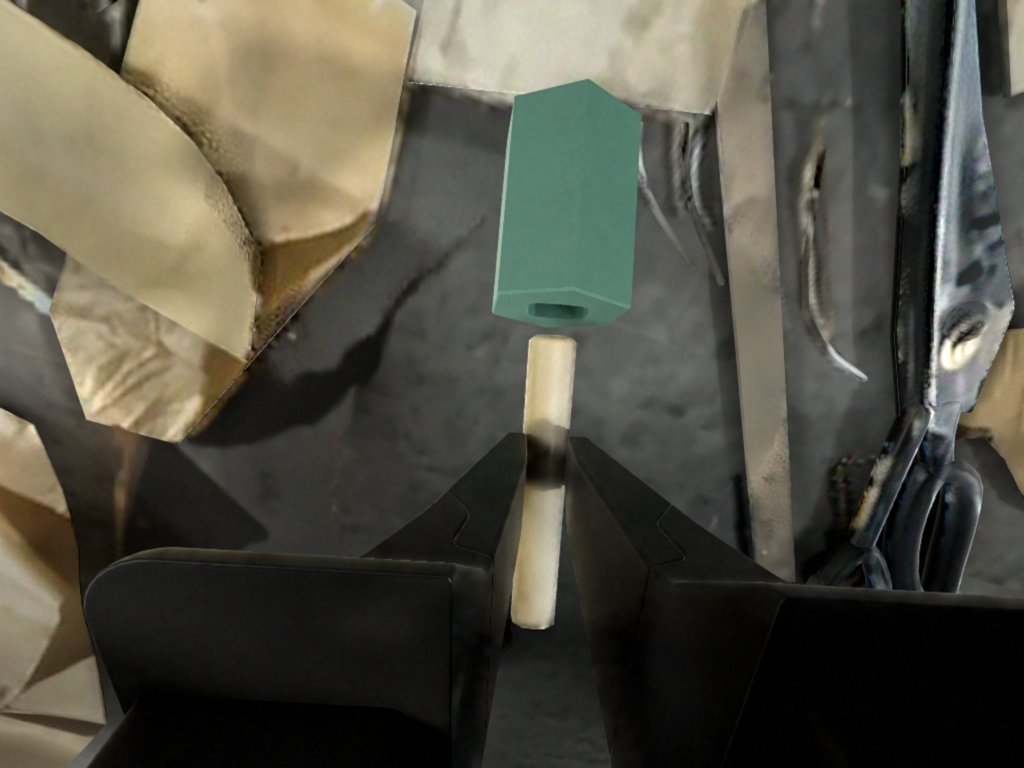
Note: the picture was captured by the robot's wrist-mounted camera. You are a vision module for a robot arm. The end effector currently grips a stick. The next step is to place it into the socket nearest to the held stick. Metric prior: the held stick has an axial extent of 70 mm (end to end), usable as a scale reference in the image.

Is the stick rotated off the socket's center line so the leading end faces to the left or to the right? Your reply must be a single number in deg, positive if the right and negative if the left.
0
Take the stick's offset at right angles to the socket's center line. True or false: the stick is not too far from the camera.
False
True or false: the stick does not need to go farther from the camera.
True
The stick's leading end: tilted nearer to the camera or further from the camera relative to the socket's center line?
Nearer
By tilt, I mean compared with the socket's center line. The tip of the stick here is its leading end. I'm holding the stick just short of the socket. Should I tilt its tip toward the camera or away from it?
Away from the camera.
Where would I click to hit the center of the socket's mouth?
(557, 311)
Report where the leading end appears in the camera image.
(553, 335)
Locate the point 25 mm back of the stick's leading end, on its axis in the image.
(545, 443)
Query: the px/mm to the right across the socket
4.7
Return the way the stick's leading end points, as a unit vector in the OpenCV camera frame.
[0.06, -0.99, -0.16]
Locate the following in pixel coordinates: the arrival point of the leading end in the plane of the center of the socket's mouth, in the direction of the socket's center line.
(554, 319)
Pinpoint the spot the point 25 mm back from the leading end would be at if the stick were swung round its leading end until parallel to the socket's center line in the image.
(545, 447)
